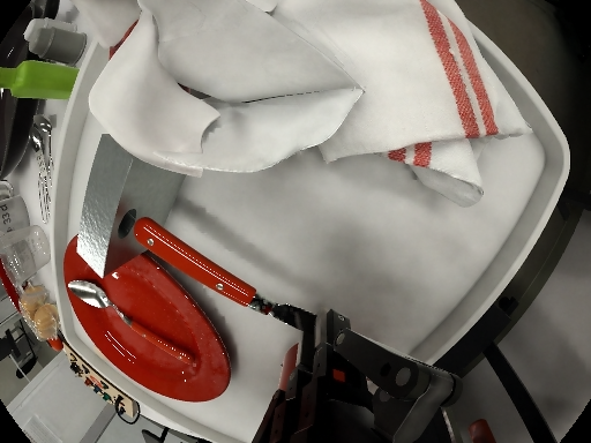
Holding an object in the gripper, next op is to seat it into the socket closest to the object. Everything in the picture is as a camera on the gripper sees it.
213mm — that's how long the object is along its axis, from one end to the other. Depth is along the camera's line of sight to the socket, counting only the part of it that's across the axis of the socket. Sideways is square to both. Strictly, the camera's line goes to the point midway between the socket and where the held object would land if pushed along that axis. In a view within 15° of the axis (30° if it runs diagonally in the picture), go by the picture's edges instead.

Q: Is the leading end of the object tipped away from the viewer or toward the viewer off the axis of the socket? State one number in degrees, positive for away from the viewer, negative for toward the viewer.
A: -4

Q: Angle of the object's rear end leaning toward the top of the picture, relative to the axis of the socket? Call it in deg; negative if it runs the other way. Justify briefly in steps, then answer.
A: Leading end at (135,223)
50 mm back along its center line: (198,267)
If it were straight, that would be at (195,270)
The difference has a component of 4.6 px toward the top of the picture
At about 1.63 px/mm, that's 4.6 / 1.63 = 2.8 mm
Its rear end leans asin(2.8 / 50) = 3° that way, so its leading end points toward the bottom of the picture
=> 3

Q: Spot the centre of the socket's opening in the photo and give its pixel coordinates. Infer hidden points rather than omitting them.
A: (127,224)

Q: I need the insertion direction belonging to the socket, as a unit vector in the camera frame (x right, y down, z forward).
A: [-0.83, -0.55, -0.08]

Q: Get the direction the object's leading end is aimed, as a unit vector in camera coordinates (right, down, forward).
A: [-0.83, -0.53, -0.16]

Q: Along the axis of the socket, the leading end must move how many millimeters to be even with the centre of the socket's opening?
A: 5.3 mm

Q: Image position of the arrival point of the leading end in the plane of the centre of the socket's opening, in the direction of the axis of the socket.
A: (130,219)
